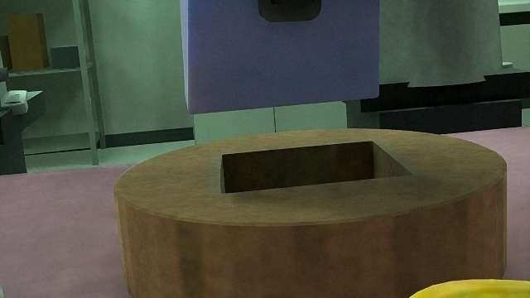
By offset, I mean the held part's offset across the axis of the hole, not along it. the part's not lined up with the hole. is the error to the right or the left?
to the left

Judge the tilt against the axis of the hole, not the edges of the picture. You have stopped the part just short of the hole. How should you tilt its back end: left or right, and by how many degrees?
Left, 2°

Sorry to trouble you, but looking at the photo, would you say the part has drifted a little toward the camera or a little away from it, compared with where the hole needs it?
toward

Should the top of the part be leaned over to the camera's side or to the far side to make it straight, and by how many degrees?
To the far side, 5 degrees.

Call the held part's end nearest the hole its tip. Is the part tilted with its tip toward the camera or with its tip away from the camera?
It's tilted 5° with its tip away from the camera.
